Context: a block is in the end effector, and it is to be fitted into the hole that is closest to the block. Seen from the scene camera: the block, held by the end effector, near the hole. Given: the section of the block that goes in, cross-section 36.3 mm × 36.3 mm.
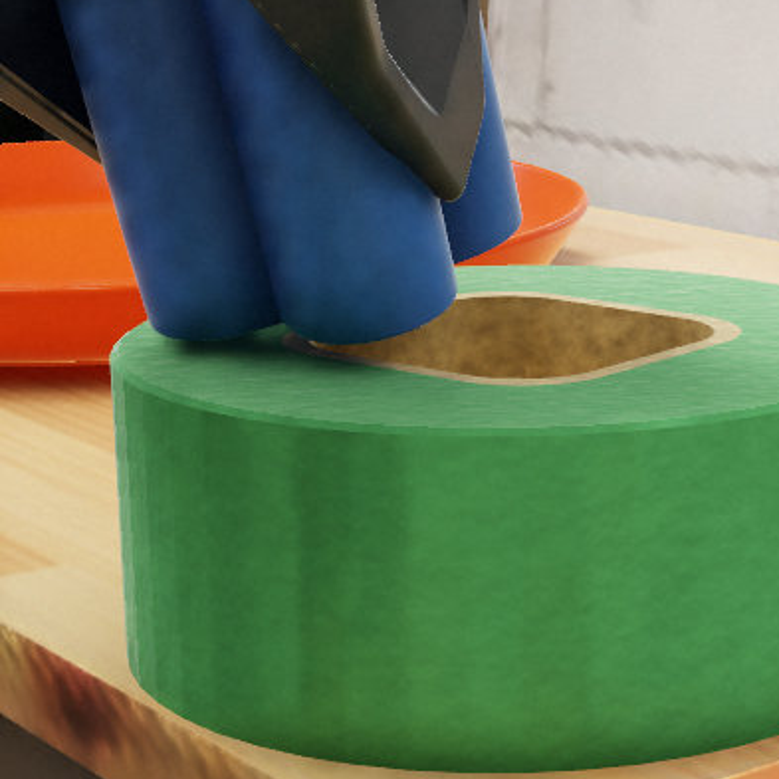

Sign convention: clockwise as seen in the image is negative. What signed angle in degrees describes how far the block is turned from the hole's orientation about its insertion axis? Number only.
16

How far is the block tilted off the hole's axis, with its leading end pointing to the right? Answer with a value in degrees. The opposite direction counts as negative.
10

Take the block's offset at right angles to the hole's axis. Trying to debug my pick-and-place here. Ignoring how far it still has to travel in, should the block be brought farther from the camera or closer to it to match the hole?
Closer

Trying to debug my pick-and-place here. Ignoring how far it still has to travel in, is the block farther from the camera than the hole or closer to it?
Farther

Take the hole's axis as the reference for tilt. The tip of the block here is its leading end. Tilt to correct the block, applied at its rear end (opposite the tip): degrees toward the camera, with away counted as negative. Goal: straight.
-14°

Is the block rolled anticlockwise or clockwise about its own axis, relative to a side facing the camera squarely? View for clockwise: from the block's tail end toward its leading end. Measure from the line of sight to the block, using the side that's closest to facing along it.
clockwise

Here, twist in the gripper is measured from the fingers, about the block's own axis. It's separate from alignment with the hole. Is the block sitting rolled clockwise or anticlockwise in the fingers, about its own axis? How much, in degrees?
anticlockwise, 3°
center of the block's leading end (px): [338, 267]
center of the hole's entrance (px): [513, 334]
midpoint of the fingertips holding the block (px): [305, 147]
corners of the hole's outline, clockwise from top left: [273, 341], [496, 290], [747, 327], [534, 387]
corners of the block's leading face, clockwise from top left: [118, 340], [273, 198], [547, 199], [414, 348]
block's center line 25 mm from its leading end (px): [287, 58]
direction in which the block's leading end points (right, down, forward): [0.16, 0.86, 0.48]
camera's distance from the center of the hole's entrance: 27.5 cm
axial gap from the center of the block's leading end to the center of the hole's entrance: 7.0 mm
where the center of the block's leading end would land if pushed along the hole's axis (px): [340, 329]
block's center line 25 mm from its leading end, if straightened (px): [331, 42]
